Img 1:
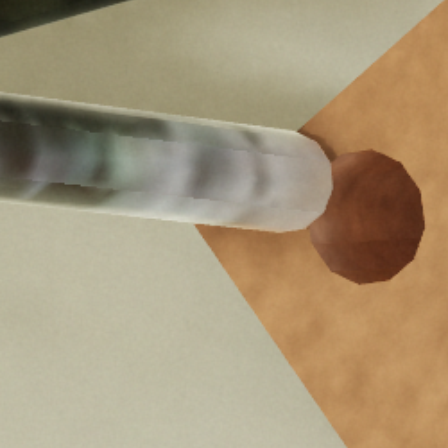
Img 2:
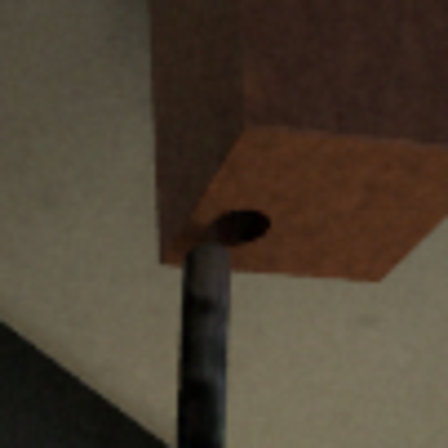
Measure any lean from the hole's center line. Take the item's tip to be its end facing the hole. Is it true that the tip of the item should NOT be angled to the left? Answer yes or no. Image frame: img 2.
no
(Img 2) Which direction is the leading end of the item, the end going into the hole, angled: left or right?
right
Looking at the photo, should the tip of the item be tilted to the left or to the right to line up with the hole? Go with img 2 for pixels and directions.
To the left.
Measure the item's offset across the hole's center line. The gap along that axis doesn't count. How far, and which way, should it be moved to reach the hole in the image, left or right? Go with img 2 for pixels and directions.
5.3 mm right
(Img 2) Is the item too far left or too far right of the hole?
left
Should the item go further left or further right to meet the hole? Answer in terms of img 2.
right
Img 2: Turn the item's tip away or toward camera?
toward
